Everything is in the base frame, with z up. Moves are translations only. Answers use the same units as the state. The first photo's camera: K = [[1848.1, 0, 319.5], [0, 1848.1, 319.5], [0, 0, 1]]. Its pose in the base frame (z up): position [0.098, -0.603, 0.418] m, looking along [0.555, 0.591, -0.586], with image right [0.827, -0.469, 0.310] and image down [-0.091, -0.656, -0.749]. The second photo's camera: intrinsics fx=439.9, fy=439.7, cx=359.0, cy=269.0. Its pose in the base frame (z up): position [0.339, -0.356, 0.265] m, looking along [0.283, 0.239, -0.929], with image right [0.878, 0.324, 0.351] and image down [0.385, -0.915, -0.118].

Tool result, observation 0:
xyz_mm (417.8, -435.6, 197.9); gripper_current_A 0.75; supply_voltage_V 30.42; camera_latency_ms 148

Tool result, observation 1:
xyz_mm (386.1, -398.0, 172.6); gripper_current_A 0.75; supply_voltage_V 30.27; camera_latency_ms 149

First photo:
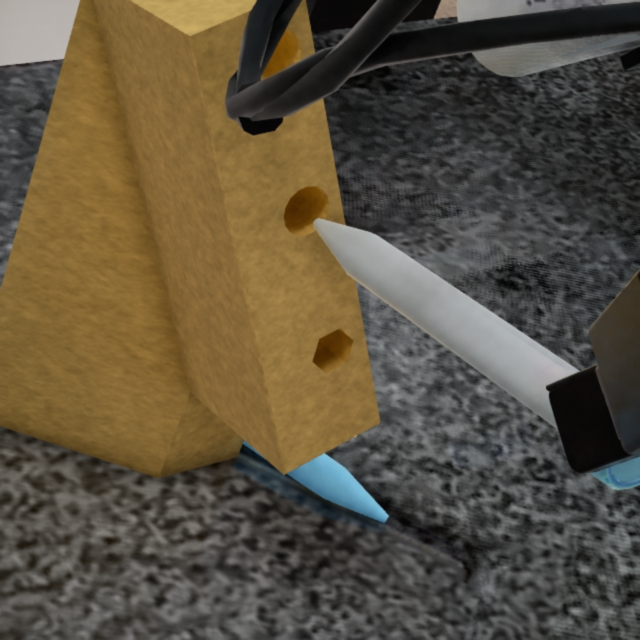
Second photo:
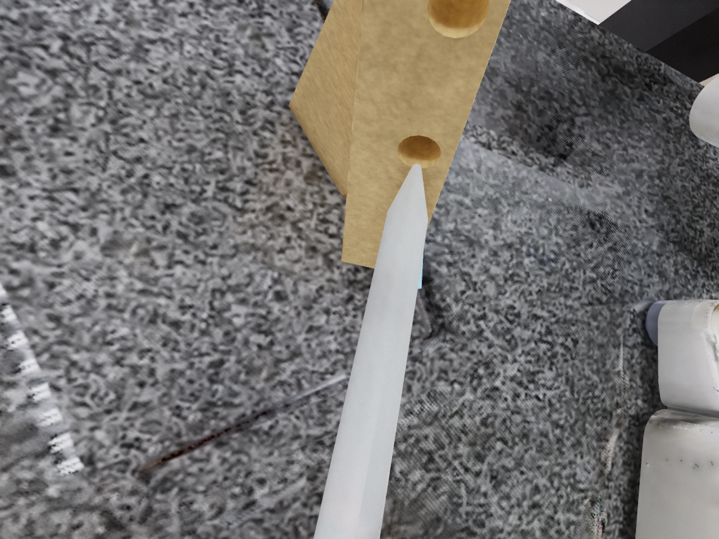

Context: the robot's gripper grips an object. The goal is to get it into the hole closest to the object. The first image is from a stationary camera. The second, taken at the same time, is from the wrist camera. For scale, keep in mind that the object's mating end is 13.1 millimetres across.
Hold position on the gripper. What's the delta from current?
(0.0, 0.0, 0.0)
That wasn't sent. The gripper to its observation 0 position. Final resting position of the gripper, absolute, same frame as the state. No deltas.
(417.8, -435.6, 197.9)
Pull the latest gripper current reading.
0.75 A
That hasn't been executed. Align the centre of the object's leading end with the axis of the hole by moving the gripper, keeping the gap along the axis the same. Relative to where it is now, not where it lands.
(-1.1, 0.6, 1.8)
